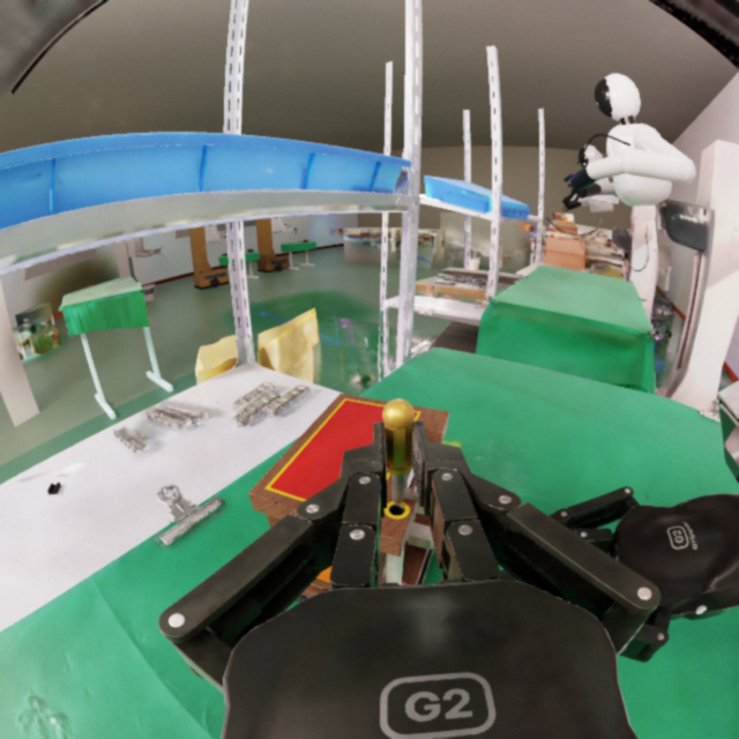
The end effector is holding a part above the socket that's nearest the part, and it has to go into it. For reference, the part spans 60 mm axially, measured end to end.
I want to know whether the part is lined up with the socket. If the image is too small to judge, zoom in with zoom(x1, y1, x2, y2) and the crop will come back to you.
zoom(350, 430, 470, 550)
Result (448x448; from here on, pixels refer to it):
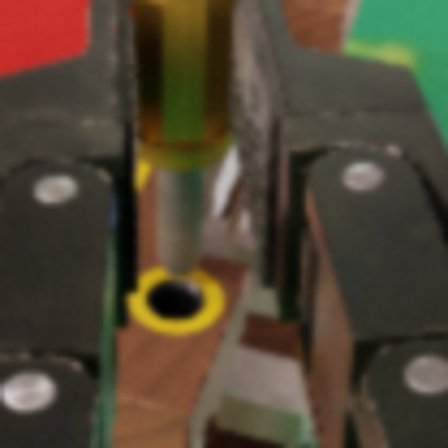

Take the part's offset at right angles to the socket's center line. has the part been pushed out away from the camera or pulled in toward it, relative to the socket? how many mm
pushed out away from the camera, 4.2 mm

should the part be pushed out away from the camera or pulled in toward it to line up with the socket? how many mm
pulled in toward the camera, 4.2 mm

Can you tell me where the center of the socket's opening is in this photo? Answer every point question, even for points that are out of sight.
[175, 299]

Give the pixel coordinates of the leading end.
[179, 268]

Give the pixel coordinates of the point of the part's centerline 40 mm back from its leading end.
[181, 36]

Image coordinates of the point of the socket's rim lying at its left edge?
[149, 298]

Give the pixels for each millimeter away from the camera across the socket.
5.2

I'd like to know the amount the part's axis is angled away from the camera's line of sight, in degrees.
45 degrees

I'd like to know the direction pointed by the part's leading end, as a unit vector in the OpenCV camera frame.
[0.04, 0.91, 0.41]

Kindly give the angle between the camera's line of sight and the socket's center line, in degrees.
43 degrees

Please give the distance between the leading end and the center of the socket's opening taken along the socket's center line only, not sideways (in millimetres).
1.9 mm

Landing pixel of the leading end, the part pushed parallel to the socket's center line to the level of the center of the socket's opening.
[178, 277]

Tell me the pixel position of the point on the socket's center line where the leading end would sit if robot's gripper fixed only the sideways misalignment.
[176, 289]

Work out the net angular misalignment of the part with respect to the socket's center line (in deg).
1 degree
